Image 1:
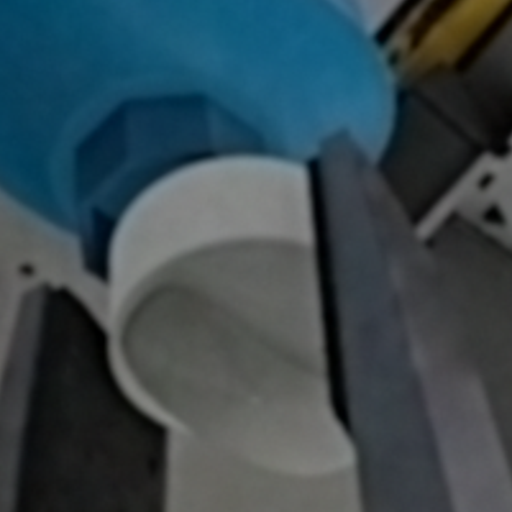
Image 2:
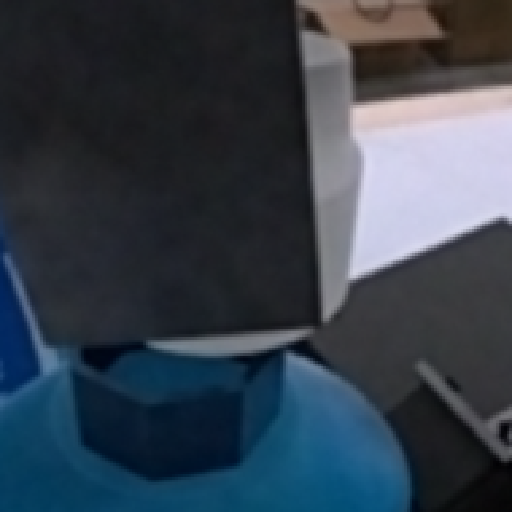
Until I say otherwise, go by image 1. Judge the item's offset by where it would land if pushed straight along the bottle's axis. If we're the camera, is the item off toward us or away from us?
away from us

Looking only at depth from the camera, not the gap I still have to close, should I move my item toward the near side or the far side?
Toward the near side.

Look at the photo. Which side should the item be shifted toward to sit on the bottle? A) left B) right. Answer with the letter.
A
